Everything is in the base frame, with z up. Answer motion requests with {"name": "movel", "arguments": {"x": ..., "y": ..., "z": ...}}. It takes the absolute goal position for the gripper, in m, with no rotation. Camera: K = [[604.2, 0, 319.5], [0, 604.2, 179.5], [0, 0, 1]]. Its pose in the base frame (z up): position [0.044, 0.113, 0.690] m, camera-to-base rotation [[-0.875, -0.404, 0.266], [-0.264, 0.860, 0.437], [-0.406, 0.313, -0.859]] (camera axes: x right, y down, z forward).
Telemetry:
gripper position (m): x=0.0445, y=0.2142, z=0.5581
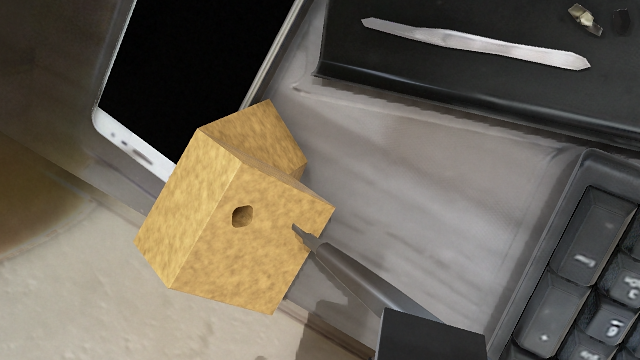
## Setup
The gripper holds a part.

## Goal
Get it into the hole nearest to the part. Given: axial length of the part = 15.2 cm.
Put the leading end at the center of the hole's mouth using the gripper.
{"name": "movel", "arguments": {"x": 0.0680, "y": 0.2277, "z": 0.5459}}
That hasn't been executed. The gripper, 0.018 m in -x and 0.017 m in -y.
{"name": "movel", "arguments": {"x": 0.0265, "y": 0.1972, "z": 0.5581}}
